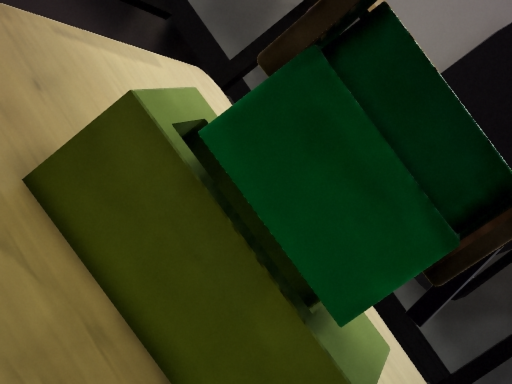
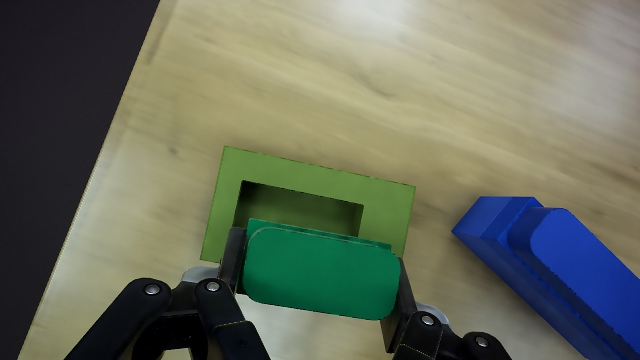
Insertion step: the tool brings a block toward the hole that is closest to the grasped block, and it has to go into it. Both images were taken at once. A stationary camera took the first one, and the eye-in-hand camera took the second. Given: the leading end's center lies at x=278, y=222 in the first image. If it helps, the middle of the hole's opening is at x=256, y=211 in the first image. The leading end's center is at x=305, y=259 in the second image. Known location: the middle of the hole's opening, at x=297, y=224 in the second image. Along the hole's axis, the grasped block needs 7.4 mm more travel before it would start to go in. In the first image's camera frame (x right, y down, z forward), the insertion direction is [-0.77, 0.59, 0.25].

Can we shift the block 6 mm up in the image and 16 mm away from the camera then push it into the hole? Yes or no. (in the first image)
No. Tilt the block's rear end 2 deg toward the camera, pivoting on its leading end. Then make that move, and push it straight in.

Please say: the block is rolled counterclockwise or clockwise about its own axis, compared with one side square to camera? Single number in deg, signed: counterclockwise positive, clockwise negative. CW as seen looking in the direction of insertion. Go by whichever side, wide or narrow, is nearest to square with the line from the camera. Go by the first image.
0
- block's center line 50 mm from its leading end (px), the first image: x=428, y=112
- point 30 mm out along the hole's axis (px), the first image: x=338, y=149
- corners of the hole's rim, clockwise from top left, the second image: x=241, y=179, x=364, y=204, x=351, y=268, x=227, y=244
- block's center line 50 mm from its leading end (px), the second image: x=320, y=272
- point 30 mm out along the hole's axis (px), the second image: x=303, y=228
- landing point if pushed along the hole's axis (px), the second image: x=303, y=257
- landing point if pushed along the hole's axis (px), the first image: x=257, y=238

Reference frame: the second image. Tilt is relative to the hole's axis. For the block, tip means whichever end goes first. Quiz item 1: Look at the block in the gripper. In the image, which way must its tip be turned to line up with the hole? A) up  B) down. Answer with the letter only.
A
